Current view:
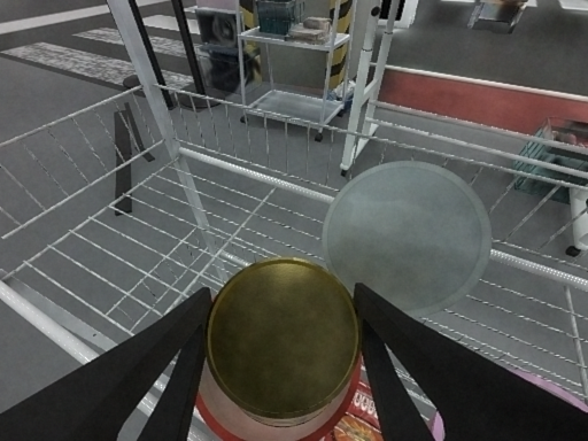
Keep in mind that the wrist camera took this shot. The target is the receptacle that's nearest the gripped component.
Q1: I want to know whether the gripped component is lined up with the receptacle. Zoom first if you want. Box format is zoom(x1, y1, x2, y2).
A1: zoom(100, 111, 430, 441)
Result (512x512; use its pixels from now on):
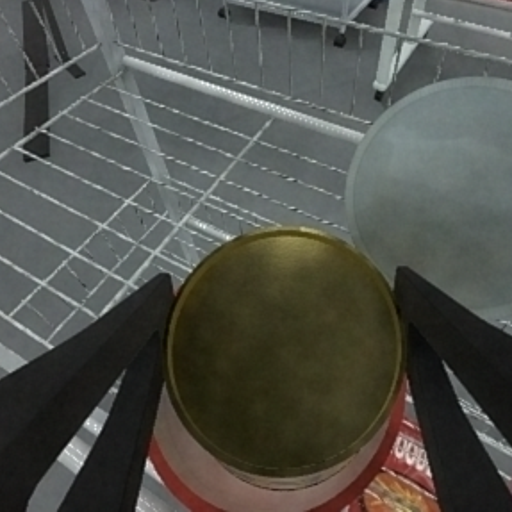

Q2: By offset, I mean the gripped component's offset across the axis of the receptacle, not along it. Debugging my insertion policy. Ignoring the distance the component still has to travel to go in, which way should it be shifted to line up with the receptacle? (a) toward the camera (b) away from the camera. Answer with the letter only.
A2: b

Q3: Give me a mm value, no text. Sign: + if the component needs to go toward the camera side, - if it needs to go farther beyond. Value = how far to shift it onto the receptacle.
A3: -8

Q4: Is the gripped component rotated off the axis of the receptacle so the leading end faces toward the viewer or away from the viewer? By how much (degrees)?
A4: Away, 1°

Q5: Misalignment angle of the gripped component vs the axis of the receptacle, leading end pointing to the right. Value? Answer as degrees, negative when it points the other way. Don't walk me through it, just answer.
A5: -1

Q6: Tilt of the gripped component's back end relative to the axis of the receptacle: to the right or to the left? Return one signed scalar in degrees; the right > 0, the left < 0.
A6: +1

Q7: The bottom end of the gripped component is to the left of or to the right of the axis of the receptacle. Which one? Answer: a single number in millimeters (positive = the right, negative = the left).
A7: +4
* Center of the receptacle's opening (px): (273, 357)
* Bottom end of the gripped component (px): (286, 372)
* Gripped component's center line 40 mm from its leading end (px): (285, 327)
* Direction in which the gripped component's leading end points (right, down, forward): [-0.02, 0.67, 0.75]
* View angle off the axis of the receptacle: 18°
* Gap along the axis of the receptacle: 7 mm
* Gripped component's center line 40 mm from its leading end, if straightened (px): (282, 325)
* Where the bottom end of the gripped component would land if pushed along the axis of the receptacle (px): (286, 378)
